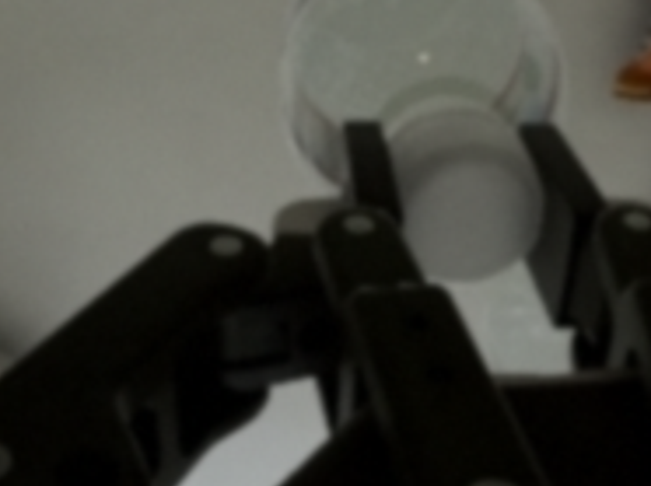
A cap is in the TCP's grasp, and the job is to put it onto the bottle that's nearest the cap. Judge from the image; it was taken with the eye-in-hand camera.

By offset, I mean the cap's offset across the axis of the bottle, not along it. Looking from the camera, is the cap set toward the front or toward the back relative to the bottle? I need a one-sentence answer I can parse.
It is set toward the back.

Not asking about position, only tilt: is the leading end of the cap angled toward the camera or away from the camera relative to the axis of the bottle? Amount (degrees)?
toward, 2°
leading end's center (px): (451, 178)
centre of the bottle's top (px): (445, 154)
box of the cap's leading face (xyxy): [373, 106, 528, 245]
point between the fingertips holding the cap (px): (444, 166)
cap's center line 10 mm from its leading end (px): (460, 205)
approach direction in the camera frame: [0.02, -0.34, 0.94]
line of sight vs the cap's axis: 29°
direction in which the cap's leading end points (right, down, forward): [0.00, -0.36, 0.93]
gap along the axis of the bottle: 6.2 mm
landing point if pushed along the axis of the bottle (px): (447, 164)
